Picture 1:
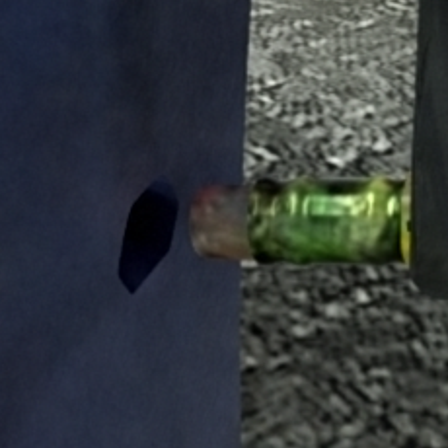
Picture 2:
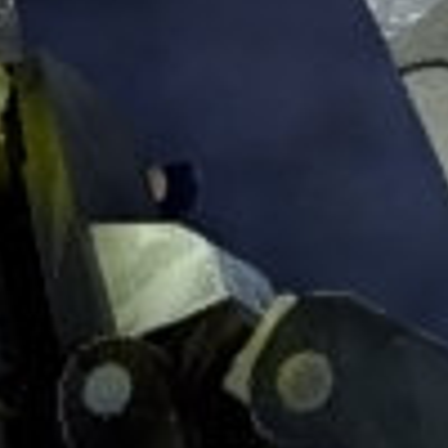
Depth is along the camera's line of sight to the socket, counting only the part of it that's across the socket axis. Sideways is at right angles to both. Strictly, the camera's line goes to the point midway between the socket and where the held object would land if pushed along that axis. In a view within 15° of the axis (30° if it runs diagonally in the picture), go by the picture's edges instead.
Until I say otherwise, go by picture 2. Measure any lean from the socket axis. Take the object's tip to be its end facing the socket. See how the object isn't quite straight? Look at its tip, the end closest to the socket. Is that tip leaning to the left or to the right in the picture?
Right
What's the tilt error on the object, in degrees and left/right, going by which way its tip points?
13° right
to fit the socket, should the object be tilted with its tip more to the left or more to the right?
left
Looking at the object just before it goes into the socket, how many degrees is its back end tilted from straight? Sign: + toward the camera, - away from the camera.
+9°
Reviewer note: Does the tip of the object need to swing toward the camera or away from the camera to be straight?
The tip needs to swing 9° toward the camera.
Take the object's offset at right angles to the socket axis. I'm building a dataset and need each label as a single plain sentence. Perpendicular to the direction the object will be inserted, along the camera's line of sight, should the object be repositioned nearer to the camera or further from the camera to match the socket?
It should be repositioned further from the camera.
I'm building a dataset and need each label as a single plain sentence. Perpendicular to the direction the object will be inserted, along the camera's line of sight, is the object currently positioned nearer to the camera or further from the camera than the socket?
It is positioned nearer to the camera.
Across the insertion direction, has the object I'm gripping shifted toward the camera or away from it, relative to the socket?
It has shifted toward the camera.
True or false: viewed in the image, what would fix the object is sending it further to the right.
True
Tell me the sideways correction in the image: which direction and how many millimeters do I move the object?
Right, 2.1 mm
